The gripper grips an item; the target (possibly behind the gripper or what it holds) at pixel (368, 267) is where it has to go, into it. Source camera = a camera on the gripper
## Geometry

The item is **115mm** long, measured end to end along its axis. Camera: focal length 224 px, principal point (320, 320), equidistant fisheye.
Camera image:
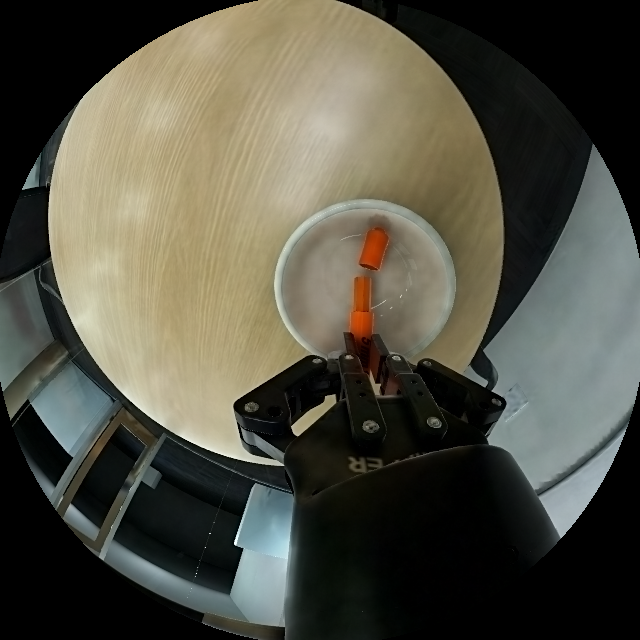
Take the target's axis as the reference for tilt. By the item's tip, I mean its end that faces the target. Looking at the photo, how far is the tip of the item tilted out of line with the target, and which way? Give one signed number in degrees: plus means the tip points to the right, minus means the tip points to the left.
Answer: -16°
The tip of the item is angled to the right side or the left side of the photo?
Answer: It is angled to the left side.
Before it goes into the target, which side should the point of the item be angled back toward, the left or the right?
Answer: It should be angled back toward the right.
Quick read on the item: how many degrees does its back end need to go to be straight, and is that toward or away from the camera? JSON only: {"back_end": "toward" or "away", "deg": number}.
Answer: {"back_end": "away", "deg": 7}
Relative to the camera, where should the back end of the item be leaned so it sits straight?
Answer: Away from the camera
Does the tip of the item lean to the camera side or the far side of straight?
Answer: It leans to the far side, by 7°.
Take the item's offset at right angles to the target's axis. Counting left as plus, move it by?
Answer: -1.7 mm
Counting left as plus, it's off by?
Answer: 1.7 mm
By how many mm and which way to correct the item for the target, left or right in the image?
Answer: 1.7 mm right
